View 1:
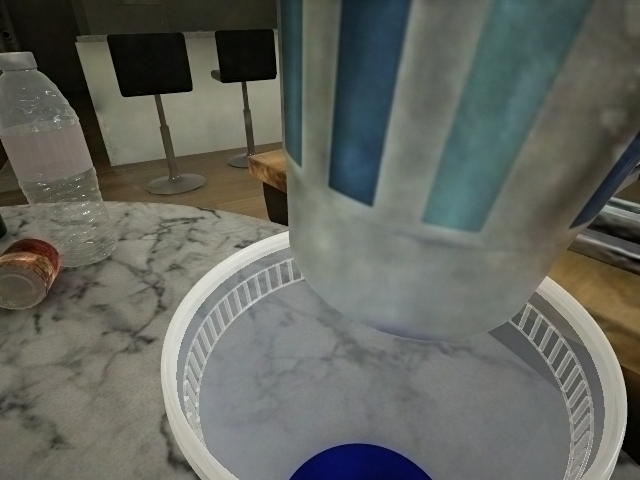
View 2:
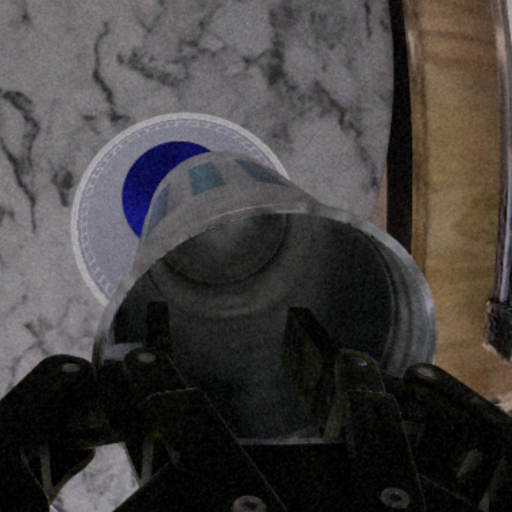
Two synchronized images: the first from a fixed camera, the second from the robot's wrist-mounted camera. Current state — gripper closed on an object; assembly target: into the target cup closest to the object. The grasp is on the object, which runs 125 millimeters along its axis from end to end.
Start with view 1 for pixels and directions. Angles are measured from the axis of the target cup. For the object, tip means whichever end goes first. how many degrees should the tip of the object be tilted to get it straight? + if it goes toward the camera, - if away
+7°
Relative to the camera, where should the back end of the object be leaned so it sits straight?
Away from the camera
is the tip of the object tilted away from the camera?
yes
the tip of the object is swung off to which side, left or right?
left
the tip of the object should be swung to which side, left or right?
right
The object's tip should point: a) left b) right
b
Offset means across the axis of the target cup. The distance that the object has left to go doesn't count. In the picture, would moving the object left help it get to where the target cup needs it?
Yes
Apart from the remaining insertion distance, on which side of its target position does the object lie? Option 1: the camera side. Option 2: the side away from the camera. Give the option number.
2
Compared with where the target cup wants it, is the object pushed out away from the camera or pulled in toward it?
Pushed out
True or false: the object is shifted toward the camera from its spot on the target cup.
False
